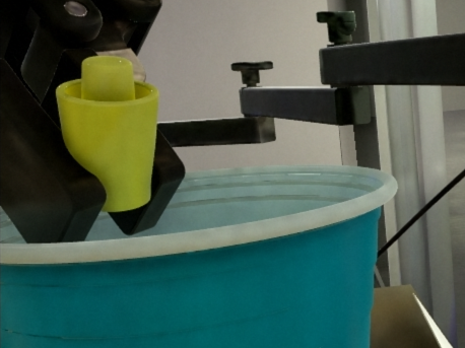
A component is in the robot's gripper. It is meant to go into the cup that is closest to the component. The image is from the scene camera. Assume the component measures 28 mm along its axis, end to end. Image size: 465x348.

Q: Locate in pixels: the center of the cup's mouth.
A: (180, 195)
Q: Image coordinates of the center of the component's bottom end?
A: (112, 197)
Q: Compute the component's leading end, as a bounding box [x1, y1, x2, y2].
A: [73, 183, 150, 211]
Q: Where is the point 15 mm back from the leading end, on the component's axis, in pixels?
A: (109, 126)
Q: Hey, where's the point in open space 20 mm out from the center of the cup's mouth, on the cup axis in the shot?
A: (169, 106)
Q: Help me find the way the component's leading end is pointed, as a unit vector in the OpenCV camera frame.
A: [-0.10, 0.91, 0.40]
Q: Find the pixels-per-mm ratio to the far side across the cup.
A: 0.6
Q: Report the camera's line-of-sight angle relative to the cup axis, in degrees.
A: 82
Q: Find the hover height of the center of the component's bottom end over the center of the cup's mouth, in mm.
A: 3
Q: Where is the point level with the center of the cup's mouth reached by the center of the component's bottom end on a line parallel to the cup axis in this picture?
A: (114, 212)
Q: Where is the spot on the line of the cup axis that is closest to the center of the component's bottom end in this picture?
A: (178, 181)
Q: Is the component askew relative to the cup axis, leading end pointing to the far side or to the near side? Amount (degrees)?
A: 15° to the far side
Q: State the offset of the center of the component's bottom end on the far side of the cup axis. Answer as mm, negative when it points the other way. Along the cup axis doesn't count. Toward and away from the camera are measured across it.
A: -13
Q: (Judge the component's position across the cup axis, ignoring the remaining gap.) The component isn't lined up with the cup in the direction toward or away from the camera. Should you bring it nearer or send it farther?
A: Farther
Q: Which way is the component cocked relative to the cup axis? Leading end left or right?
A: left
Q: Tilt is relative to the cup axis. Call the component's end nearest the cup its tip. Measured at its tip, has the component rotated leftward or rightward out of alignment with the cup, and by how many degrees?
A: Leftward, 6°
